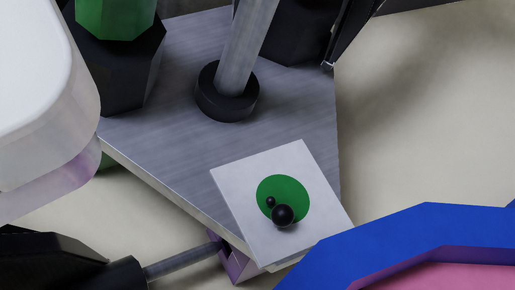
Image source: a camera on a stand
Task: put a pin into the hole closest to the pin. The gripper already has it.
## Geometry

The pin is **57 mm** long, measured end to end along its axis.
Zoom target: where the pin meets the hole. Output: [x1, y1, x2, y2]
[130, 170, 250, 290]
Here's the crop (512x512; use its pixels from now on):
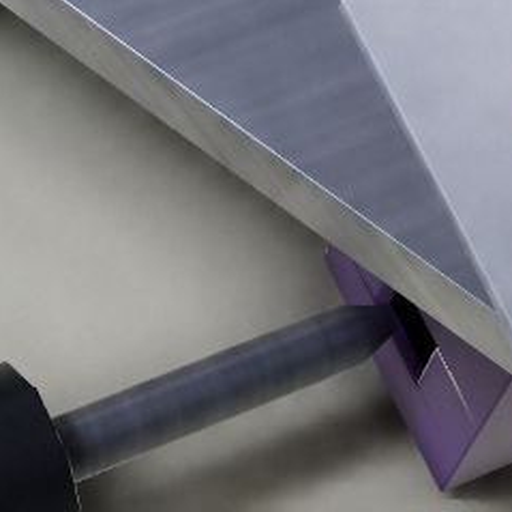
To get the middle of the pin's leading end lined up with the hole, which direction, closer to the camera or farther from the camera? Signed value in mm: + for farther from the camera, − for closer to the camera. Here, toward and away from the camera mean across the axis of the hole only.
1.8
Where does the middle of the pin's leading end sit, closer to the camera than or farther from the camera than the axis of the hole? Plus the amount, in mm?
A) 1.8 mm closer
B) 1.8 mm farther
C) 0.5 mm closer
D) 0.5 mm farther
A
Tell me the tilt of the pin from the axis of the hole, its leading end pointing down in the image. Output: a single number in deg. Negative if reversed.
-1
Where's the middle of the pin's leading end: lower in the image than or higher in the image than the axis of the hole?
higher
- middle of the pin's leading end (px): (394, 317)
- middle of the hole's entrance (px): (408, 323)
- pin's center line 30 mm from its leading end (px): (34, 462)
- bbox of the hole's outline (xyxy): [383, 272, 433, 374]
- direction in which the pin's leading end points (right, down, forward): [0.85, -0.29, 0.44]
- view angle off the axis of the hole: 69°
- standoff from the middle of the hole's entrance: 1.6 mm
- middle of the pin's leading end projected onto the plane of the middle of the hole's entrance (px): (411, 310)
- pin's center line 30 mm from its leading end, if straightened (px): (32, 457)
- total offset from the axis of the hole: 2.0 mm
